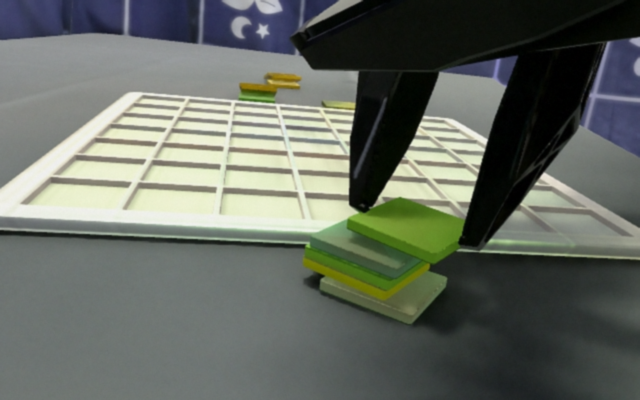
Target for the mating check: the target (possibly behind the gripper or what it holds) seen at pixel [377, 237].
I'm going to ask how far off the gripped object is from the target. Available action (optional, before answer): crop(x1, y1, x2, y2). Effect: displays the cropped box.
crop(230, 30, 600, 400)
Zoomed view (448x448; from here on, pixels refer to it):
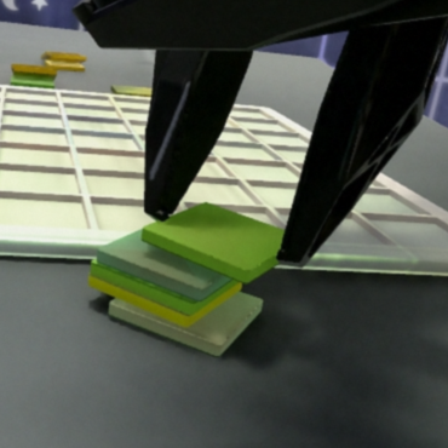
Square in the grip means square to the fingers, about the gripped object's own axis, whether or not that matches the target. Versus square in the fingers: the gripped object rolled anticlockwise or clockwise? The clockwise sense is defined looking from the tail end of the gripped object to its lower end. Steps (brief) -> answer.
Across its lower end, its midline runs from [173, 226] to [276, 266]
Square in the fingers, that would run from [170, 227] to [279, 264]
So it's rolled about 6° clockwise
Answer: Clockwise
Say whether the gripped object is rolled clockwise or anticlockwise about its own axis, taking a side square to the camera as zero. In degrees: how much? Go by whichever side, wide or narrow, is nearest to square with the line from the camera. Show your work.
Across its lower end, its midline runs from [173, 226] to [276, 266]
Square to the camera, that would run from [163, 234] to [282, 256]
So it's rolled about 27° clockwise
Answer: Clockwise, 27°
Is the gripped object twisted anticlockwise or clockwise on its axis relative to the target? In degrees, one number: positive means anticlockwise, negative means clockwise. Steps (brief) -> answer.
Across its lower end, its midline runs from [173, 226] to [276, 266]
Matched to the target, that would run from [171, 227] to [278, 265]
So it's rolled about 4° clockwise
Answer: -4
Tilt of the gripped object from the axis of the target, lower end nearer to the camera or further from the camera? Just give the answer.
Further
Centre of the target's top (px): [177, 250]
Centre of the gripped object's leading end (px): [222, 245]
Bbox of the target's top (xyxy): [95, 220, 256, 289]
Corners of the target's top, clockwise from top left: [95, 248], [158, 220], [256, 253], [202, 289]
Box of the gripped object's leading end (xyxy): [139, 213, 302, 285]
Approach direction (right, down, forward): [-0.10, 0.94, 0.33]
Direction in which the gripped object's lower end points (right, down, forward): [-0.10, 0.93, 0.36]
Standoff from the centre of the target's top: 2.9 mm
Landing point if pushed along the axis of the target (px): [220, 257]
